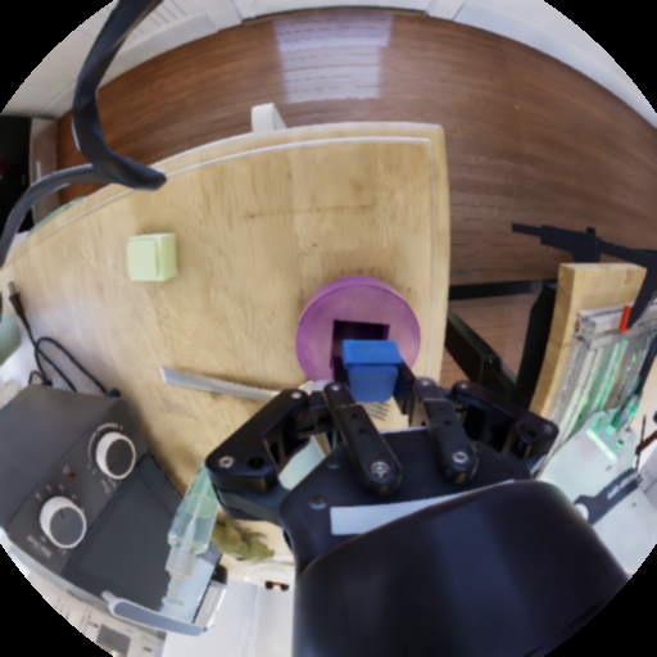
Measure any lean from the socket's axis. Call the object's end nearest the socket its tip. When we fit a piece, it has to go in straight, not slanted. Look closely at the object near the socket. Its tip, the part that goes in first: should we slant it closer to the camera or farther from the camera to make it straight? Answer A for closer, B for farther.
B

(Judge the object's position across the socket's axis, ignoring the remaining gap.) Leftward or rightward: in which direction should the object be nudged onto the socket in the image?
Leftward

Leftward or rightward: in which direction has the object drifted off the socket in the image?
Rightward

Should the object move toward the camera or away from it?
toward

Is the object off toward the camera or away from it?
away
